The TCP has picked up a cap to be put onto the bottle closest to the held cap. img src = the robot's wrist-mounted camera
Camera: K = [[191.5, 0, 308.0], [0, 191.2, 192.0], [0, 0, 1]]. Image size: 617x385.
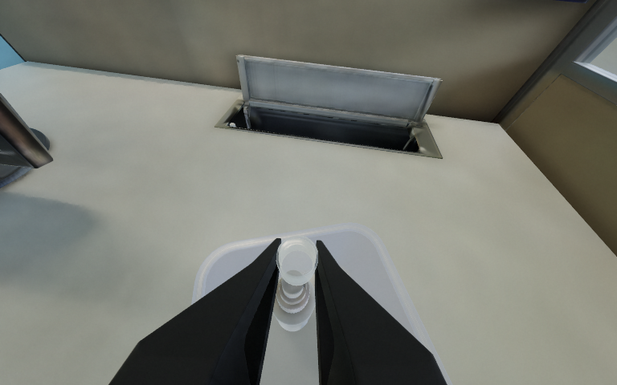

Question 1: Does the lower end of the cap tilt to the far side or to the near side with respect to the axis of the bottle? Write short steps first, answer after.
Lower end at (297, 266)
20 mm back along its center line: (297, 258)
If it were straight, that would be at (297, 254)
The difference has a component of 4.3 px to the near side
At about 1.85 px/mm, that's 4.3 / 1.85 = 2.3 mm
Its top leans asin(2.3 / 20) = 7° that way, so its lower end points to the far side
Final answer: far side
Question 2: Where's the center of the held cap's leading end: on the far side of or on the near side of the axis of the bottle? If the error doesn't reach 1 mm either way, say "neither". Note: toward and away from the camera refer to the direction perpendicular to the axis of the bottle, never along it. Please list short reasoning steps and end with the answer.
Lower end at (297, 266), bottle at (292, 281)
Gap along the axis ≈ 2.2 mm
Pushed straight on, it lands at (297, 267)
Its miss has a component of 13.4 px to the far side
Scale that way ≈ 1.71 px/mm
Offset = 13.4 / 1.71 = 7.8 mm
Final answer: far side
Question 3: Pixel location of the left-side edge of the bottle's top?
(281, 281)
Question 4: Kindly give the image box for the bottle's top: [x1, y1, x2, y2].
[281, 269, 304, 293]
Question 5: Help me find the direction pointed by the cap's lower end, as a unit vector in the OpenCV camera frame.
[-0.05, 0.54, 0.84]
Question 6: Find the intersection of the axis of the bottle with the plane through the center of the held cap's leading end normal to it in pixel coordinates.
(292, 280)
